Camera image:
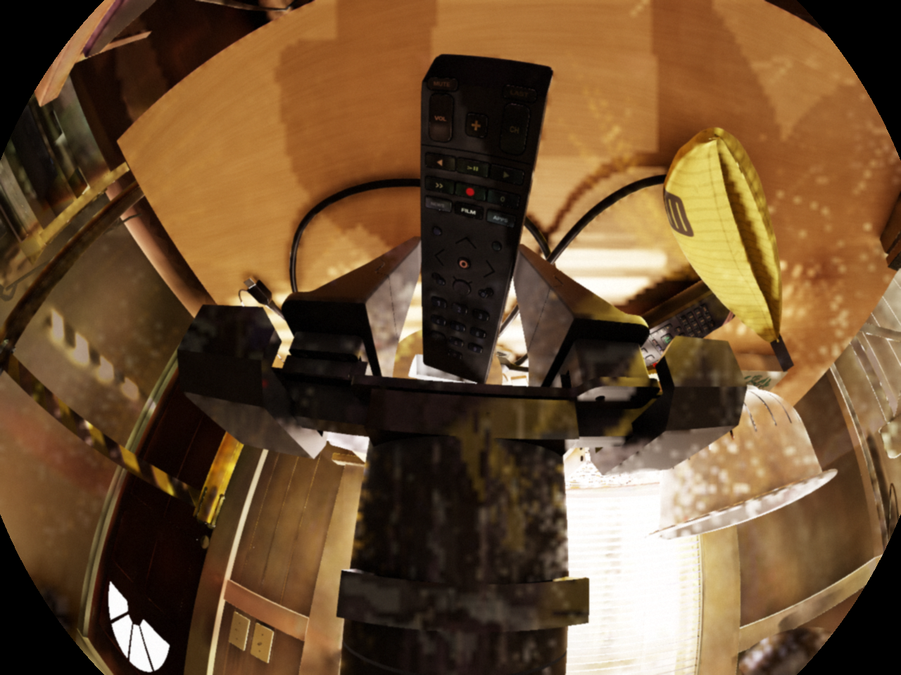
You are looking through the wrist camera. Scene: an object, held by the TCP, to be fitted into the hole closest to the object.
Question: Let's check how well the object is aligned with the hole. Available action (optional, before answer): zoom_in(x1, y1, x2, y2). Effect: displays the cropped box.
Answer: zoom_in(330, 140, 700, 510)
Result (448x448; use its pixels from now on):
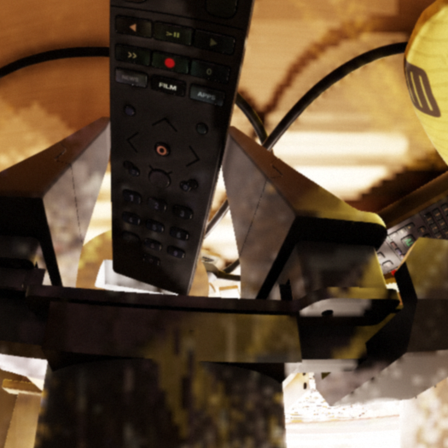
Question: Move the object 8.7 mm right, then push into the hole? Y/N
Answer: No. That move goes the wrong way. Twist the object 12° counterclockwise, as seen from its tail end. Shift the object 8.7 mm left. Then push it straight in.
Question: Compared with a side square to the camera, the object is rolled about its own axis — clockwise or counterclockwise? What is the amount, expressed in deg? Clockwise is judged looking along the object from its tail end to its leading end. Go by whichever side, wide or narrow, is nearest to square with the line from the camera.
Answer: Clockwise, 15°
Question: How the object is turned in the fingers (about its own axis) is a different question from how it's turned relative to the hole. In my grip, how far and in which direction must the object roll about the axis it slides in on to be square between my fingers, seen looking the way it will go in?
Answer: 18° counterclockwise
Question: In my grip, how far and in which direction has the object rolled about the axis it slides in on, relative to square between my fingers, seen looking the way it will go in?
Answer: 18° clockwise
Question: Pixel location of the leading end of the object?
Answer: [154, 273]
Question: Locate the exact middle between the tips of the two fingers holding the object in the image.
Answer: [171, 128]
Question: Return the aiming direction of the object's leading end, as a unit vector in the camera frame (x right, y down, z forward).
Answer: [-0.05, 0.64, 0.77]
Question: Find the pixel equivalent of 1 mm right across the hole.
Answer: 1.7
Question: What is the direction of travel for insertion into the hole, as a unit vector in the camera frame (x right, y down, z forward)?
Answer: [-0.07, 0.63, 0.77]
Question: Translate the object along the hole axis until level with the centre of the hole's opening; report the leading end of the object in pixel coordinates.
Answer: [153, 282]
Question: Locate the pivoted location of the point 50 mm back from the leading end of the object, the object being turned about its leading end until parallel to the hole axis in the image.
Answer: [163, 212]
